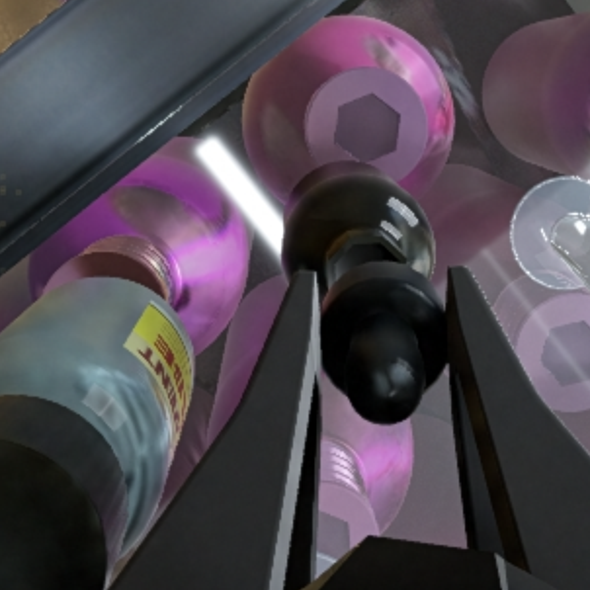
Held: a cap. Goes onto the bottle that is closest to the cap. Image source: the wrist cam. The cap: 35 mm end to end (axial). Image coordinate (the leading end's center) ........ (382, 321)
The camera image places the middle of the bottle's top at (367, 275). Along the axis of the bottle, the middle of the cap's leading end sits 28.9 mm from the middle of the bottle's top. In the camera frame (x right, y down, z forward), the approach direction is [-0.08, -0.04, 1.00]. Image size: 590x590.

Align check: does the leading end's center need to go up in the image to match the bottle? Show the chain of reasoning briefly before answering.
Leading end at (382, 321), bottle at (367, 275)
Gap along the axis ≈ 28.9 mm
Pushed straight on, it lands at (368, 286)
Its miss has a component of 10.7 px down in the image
Scale that way ≈ 4.89 px/mm
Offset = 10.7 / 4.89 = 2.2 mm
So: Yes
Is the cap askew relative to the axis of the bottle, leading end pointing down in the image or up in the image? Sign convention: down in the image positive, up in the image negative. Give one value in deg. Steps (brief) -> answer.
Leading end at (382, 321)
30 mm back along its center line: (385, 385)
If it were straight, that would be at (402, 371)
The difference has a component of 13.0 px down in the image
At about 6.88 px/mm, that's 13.0 / 6.88 = 1.9 mm
Its back end leans asin(1.9 / 30) = 4° that way, so its leading end points up in the image
So: -4
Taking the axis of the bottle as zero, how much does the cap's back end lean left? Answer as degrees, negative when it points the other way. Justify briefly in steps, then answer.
Leading end at (382, 321)
30 mm back along its center line: (385, 385)
If it were straight, that would be at (402, 371)
The difference has a component of 17.7 px left
At about 6.93 px/mm, that's 17.7 / 6.93 = 2.6 mm
Its back end leans asin(2.6 / 30) = 5° that way, so its leading end points right
So: 5
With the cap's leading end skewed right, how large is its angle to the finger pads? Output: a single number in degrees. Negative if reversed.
1
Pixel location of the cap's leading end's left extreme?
(319, 320)
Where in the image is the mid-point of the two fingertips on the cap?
(382, 291)
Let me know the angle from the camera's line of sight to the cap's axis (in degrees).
17
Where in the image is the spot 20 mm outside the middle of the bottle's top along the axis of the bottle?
(376, 297)
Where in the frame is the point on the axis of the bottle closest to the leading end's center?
(381, 308)
